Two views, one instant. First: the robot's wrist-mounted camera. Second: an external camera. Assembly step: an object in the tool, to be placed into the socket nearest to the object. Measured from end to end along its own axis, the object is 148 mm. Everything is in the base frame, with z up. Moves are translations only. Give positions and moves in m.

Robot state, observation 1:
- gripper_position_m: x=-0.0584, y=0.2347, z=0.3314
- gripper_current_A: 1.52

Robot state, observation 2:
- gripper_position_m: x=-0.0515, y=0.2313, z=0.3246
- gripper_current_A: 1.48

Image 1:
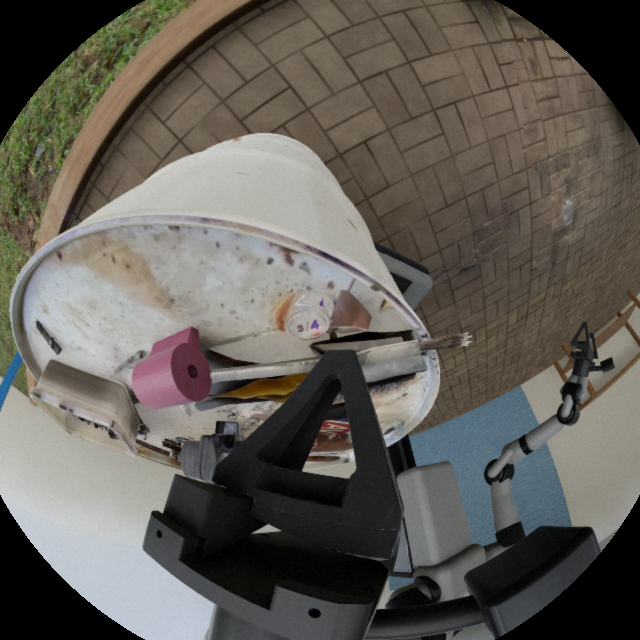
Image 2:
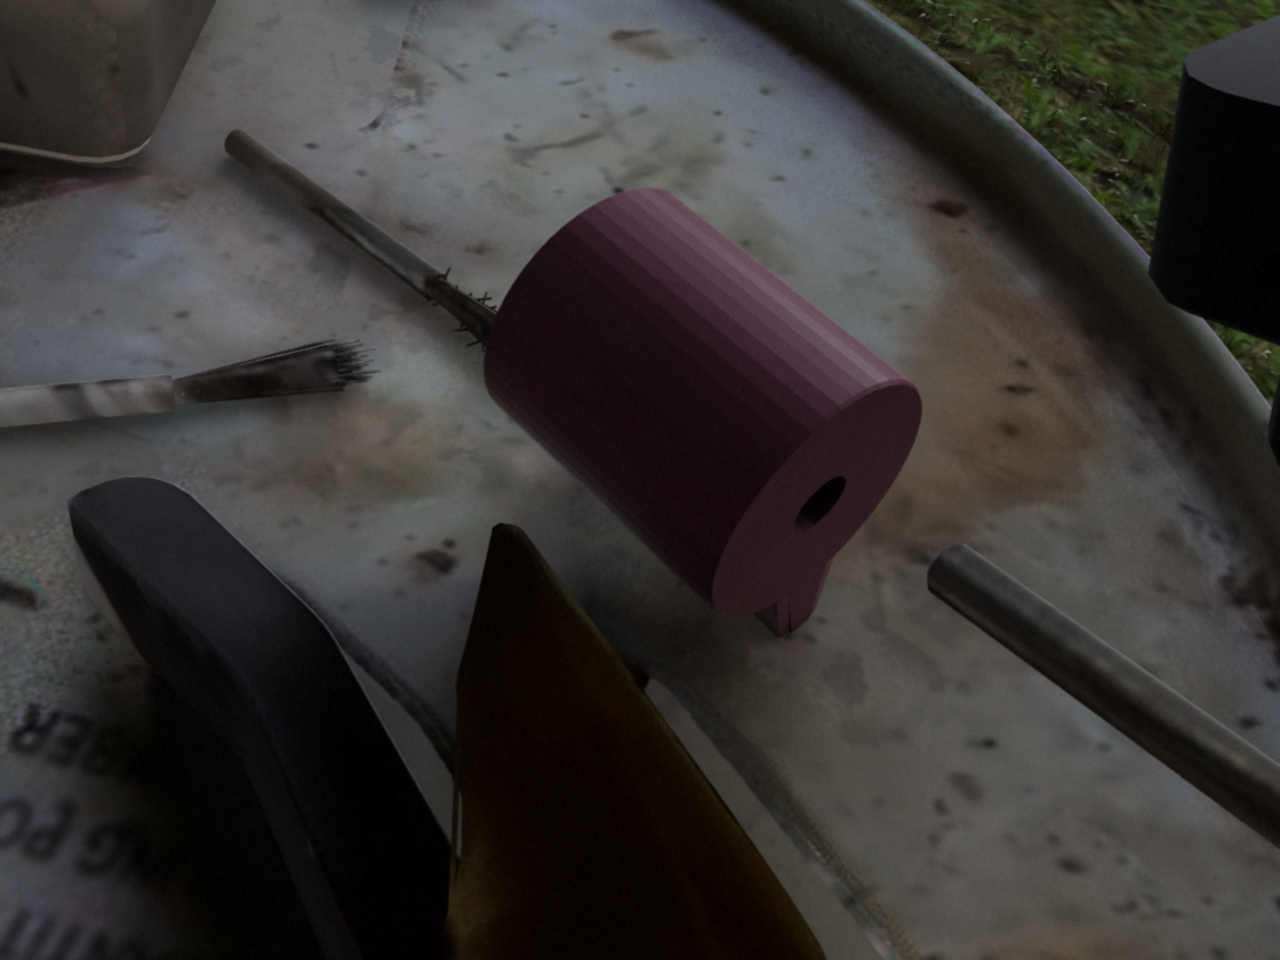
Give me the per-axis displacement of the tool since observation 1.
x=0.0069, y=-0.0034, z=-0.0068

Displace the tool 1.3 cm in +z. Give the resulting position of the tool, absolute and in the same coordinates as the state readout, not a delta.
x=-0.0515, y=0.2313, z=0.3376
